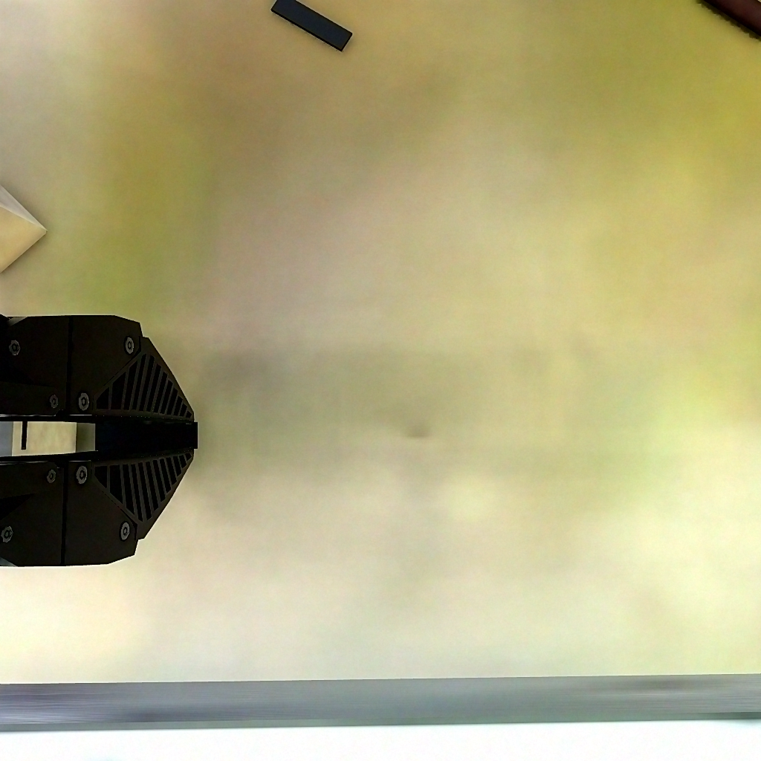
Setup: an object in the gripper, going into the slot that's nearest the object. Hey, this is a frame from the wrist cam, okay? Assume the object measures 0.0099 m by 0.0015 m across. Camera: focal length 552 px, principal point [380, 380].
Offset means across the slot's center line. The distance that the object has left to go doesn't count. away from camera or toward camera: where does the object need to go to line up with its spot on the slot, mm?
toward camera, 3.8 mm
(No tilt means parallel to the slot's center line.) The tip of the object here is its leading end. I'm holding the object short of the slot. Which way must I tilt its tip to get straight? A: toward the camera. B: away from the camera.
A
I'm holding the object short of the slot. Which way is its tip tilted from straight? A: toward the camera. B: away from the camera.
B
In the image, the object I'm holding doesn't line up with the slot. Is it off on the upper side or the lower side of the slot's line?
lower
